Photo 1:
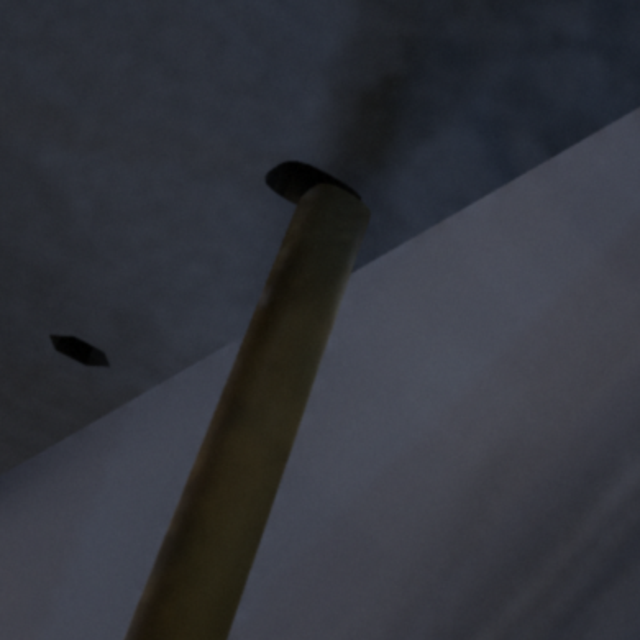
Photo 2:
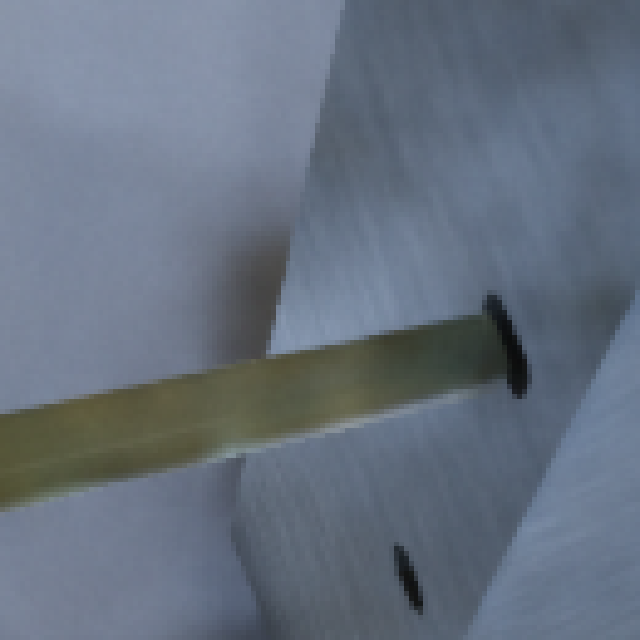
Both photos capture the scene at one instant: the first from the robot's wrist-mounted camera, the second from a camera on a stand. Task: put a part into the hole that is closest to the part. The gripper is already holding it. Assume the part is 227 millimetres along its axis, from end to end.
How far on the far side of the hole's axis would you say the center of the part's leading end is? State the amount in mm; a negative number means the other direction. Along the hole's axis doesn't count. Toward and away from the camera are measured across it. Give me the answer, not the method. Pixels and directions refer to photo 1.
-2
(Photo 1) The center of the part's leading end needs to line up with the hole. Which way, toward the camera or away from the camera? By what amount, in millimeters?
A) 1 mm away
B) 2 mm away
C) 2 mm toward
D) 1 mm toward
B
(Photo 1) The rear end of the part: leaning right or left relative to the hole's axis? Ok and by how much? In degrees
1° right
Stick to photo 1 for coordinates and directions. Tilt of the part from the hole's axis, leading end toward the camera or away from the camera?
away
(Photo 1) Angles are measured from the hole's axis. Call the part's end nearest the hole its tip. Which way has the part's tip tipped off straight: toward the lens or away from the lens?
Away from the lens, by 12°.
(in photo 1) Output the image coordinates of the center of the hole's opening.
(312, 190)
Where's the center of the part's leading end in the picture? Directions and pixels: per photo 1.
(334, 209)
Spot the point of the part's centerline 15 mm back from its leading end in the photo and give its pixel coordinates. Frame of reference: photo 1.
(259, 411)
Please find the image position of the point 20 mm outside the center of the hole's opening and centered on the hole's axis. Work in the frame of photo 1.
(194, 483)
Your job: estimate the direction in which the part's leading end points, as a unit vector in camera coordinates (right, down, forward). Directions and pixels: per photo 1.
[0.31, -0.76, 0.58]
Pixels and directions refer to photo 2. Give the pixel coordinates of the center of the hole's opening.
(505, 345)
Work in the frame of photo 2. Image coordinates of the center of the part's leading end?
(488, 352)
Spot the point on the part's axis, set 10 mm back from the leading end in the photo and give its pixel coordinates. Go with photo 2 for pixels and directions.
(320, 390)
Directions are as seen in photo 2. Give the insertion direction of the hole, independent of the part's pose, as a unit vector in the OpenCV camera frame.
[0.92, -0.29, 0.25]
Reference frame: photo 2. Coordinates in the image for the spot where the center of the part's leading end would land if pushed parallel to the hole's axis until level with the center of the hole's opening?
(519, 341)
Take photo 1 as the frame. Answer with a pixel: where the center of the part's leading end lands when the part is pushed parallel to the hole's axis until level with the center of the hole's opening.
(344, 183)
